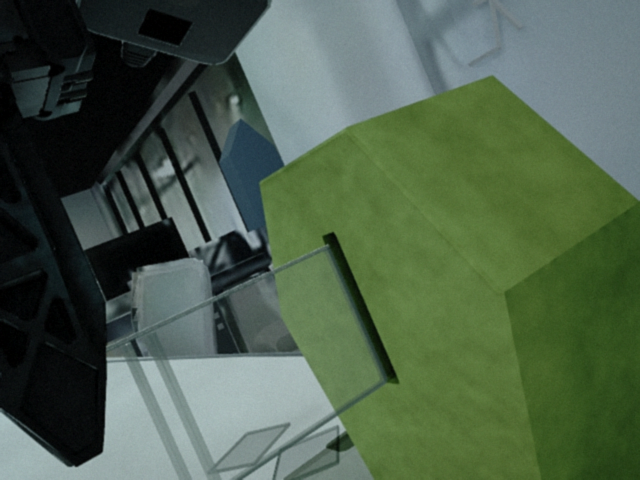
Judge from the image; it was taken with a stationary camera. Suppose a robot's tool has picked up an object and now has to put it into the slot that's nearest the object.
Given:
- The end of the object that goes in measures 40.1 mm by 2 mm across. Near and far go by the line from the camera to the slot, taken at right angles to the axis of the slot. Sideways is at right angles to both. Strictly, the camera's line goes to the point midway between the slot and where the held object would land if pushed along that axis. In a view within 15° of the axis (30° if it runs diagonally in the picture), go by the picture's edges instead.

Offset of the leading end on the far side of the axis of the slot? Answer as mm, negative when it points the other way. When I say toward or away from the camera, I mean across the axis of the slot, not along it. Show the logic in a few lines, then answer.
Leading end at (357, 313), slot at (360, 309)
Gap along the axis ≈ 3.0 mm
Pushed straight in, it lands at (365, 308)
Its miss has a component of 4.6 px closer to the camera
Scale that way ≈ 1.9 px/mm
Offset = 4.6 / 1.9 = 2.4 mm
Answer: -2.4

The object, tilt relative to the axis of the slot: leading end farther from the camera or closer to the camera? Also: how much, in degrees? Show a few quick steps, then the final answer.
Leading end at (357, 313)
50 mm back along its center line: (190, 406)
If it were straight, that would be at (191, 409)
The difference has a component of 0.7 px closer to the camera
At about 1.01 px/mm, that's 0.7 / 1.01 = 0.7 mm
Its rear end leans asin(0.7 / 50) = 1° that way, so its leading end points farther from the camera
Answer: 1° farther

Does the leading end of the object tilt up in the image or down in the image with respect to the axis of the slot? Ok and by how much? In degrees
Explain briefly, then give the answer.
Leading end at (357, 313)
50 mm back along its center line: (190, 406)
If it were straight, that would be at (191, 409)
The difference has a component of 2.6 px up in the image
At about 4.51 px/mm, that's 2.6 / 4.51 = 0.6 mm
Its rear end leans asin(0.6 / 50) = 1° that way, so its leading end points down in the image
Answer: 1° down

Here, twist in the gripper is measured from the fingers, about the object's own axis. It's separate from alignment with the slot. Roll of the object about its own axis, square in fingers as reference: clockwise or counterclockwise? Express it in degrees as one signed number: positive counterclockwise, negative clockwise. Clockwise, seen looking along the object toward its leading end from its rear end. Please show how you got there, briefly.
Across its leading end, its midline runs from (327, 244) to (387, 381)
Square in the fingers, that would run from (327, 244) to (386, 381)
So it's rolled about 1° counterclockwise
Answer: 1

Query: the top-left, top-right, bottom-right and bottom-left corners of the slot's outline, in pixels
(321, 236), (334, 231), (400, 384), (385, 382)

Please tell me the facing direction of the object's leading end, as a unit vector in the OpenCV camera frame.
[0.78, -0.35, 0.52]

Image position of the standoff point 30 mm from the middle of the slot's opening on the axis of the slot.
(270, 361)
